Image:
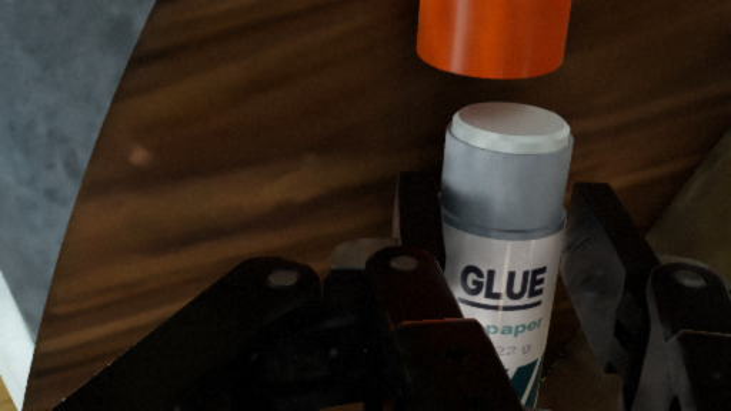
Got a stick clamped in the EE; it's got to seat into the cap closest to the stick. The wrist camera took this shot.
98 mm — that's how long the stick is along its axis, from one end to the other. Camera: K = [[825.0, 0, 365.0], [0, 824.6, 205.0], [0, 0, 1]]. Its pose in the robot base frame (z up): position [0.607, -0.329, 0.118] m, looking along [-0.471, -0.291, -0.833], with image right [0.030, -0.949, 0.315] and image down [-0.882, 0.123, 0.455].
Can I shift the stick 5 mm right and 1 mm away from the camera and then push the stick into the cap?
Not yet. That move goes the wrong way. Swing the stick's rear end 4° away from the camera, pivoting on its leading end. Shift the stick 5 mm left and 1 mm away from the camera. Then slide it straight in.

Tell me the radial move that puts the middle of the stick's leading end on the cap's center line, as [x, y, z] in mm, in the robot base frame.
[0.0, 4.4, -3.3]

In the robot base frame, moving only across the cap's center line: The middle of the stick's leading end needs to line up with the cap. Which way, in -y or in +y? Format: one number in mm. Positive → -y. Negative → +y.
-4

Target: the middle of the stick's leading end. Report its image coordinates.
[511, 117]

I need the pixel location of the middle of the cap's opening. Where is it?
[489, 55]

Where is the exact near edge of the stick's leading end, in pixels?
[510, 136]

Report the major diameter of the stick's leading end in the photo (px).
118

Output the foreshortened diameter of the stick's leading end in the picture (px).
35

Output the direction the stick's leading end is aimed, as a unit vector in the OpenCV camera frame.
[0.05, -0.91, -0.41]

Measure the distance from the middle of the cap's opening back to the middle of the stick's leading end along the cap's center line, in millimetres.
12

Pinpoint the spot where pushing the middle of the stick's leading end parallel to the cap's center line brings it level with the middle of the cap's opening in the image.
[518, 58]

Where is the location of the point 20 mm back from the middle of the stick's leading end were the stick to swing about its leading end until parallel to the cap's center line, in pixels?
[500, 208]
